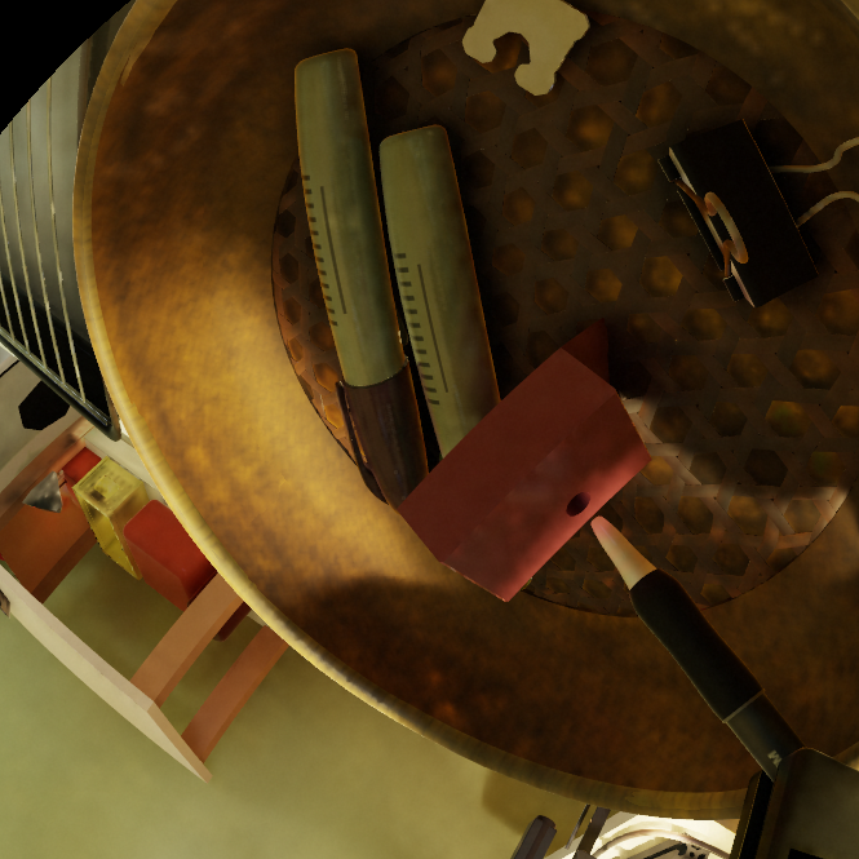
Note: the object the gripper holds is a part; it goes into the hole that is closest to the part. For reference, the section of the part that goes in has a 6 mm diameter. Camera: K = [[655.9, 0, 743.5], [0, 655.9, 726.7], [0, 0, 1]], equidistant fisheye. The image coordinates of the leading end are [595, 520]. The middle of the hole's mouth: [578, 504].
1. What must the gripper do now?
Swing the part's back end 7 degrees up in the image and 10 degrees towards the camera, pivoting on its leading end. Move the part 2 mm away from the camera. Then guide it straight in.
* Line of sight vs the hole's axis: 57 degrees
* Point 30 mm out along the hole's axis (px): [669, 591]
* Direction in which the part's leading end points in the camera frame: [-0.62, -0.78, -0.04]
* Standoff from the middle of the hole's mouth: 7 mm
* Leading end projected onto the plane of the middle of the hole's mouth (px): [575, 500]
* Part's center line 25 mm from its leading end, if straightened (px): [674, 595]
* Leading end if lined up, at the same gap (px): [599, 523]
